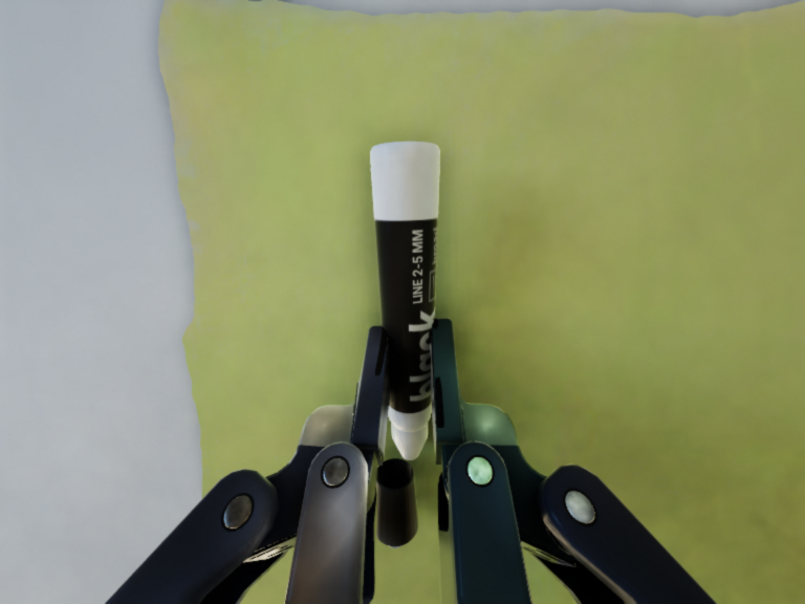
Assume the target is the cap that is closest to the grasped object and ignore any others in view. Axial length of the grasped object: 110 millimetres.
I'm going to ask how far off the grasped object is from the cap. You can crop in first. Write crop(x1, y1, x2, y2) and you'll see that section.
crop(300, 290, 520, 510)
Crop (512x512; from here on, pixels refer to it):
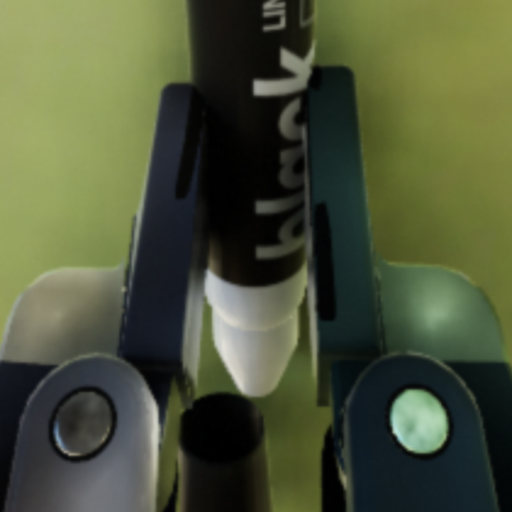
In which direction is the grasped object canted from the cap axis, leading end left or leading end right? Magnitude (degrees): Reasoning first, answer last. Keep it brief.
Leading end at (256, 376)
50 mm back along its center line: (252, 130)
If it were straight, that would be at (255, 104)
The difference has a component of 4.6 px left
At about 6.42 px/mm, that's 4.6 / 6.42 = 0.7 mm
Its tail end leans asin(0.7 / 50) = 1° that way, so its leading end points right
So: right, 1 degree
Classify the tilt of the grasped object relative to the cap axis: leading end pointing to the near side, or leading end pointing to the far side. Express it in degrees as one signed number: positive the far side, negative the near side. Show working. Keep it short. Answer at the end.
If it were straight, the grasped object would be seen about 50° from end-on
It's seen about 39° from end-on
Its tail end leans 50 - 39 = 11° to the near side, so its leading end points to the far side
So: 11
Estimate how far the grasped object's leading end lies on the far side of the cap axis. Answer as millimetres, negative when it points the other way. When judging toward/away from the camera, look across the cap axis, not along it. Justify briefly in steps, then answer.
Leading end at (256, 376), cap at (220, 426)
Gap along the axis ≈ 5.1 mm
Pushed straight in, it lands at (256, 401)
Its miss has a component of 24.8 px to the far side
Scale that way ≈ 4.55 px/mm
Offset = 24.8 / 4.55 = 5.5 mm
So: 5.5
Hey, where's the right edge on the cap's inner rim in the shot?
(264, 426)
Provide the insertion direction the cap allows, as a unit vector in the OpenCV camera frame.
[0.01, 0.98, 0.18]
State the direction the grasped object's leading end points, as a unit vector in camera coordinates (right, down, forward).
[0.02, 0.93, 0.36]
